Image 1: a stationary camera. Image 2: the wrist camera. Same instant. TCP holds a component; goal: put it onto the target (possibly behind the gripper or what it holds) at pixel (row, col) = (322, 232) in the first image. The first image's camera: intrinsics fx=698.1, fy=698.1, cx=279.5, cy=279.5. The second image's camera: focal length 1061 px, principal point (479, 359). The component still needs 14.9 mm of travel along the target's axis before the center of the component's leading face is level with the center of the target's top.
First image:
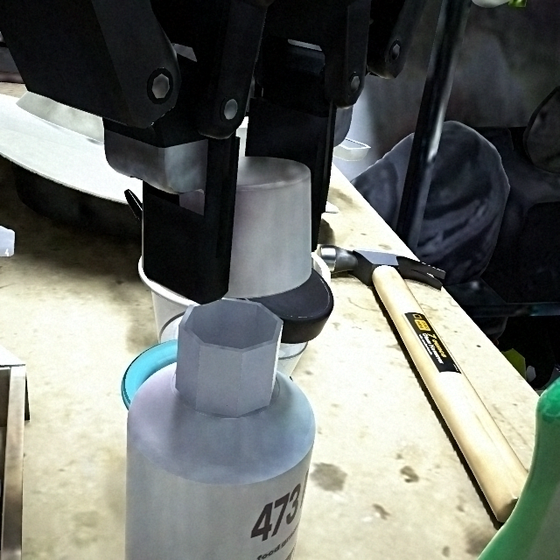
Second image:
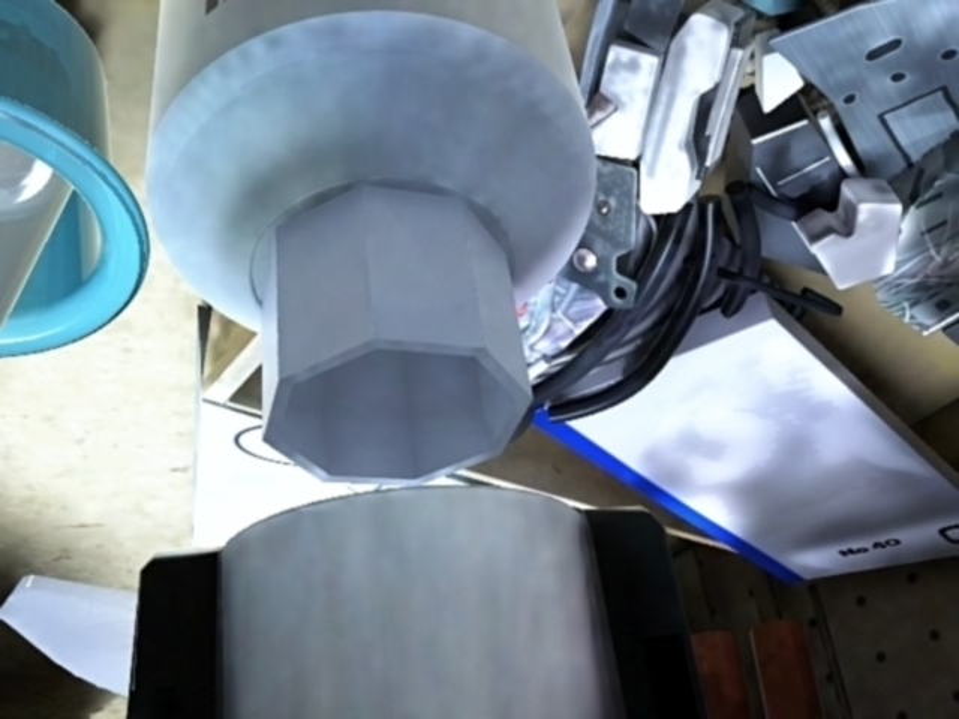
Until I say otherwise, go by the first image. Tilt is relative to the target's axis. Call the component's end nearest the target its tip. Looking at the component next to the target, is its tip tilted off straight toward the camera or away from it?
Its tip is tilted off toward the camera.
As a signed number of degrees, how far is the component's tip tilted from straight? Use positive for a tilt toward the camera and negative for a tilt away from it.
+6°
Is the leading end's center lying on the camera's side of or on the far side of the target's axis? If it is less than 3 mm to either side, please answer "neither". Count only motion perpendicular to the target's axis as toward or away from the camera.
neither
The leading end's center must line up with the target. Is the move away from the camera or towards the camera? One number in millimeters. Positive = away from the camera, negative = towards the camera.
1
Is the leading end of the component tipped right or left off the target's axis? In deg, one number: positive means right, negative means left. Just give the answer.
8
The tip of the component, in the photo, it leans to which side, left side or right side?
right
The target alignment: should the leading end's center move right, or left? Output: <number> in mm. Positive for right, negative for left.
-2
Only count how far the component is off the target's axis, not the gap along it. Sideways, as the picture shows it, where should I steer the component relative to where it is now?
Further left
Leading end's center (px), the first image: (245, 273)
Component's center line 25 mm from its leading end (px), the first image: (240, 172)
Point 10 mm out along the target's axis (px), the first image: (235, 288)
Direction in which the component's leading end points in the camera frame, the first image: [0.02, 0.93, 0.36]
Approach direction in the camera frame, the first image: [-0.11, 0.88, 0.46]
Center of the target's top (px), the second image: (397, 420)
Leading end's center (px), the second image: (404, 547)
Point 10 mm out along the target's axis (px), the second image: (405, 509)
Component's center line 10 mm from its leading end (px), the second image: (414, 660)
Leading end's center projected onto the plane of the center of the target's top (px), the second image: (392, 408)
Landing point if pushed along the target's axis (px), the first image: (239, 325)
